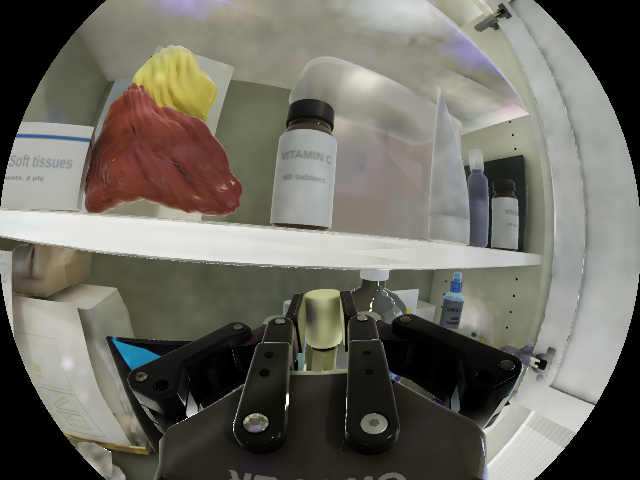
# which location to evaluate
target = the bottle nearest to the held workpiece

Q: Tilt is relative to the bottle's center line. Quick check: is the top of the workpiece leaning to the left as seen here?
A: Yes.
